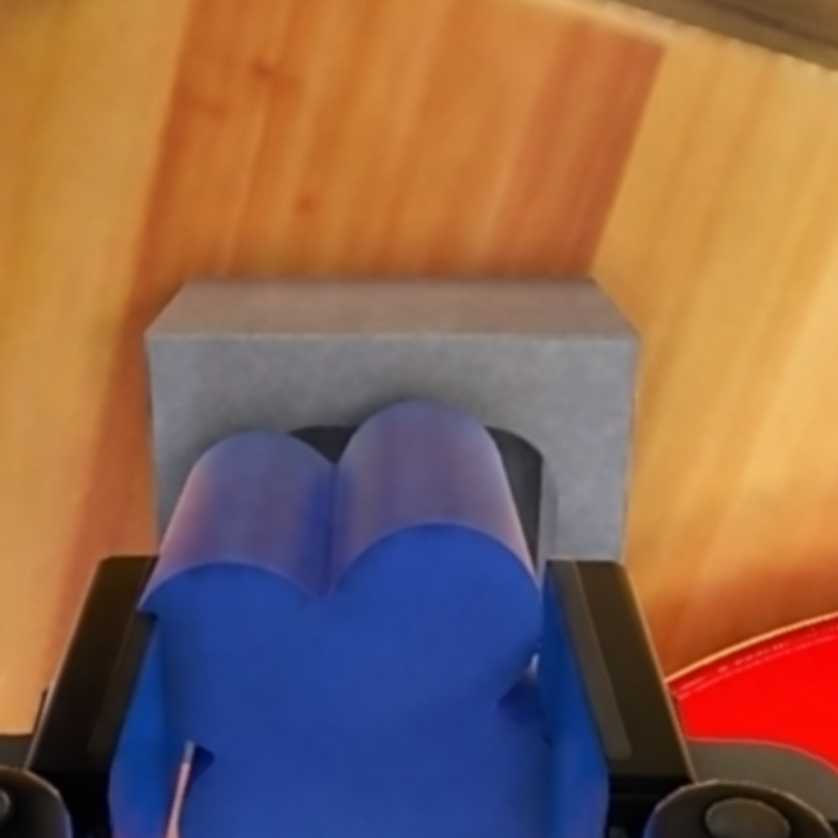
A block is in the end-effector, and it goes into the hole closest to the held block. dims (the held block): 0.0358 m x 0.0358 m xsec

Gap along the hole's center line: 4.6 mm

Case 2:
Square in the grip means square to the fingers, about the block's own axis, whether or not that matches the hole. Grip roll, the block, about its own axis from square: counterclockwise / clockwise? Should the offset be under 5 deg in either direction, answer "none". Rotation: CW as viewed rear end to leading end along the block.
Counterclockwise

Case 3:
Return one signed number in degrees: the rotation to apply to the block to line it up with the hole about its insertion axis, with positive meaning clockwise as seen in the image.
11

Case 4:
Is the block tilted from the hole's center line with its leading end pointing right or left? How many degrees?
Left, 1 deg
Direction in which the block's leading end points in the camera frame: [0.02, -0.38, 0.92]
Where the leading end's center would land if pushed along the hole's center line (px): [358, 551]
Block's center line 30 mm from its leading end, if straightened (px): [349, 683]

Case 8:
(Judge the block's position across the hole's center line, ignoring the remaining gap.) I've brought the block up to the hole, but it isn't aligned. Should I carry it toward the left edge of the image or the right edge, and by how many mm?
The right edge, 4.7 mm

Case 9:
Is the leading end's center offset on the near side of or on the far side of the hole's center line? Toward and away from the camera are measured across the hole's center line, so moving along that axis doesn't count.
Near side
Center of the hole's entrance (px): [398, 575]
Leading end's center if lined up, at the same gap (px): [398, 590]
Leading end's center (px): [357, 565]

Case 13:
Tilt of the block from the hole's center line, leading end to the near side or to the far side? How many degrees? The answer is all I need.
Near side, 1 deg
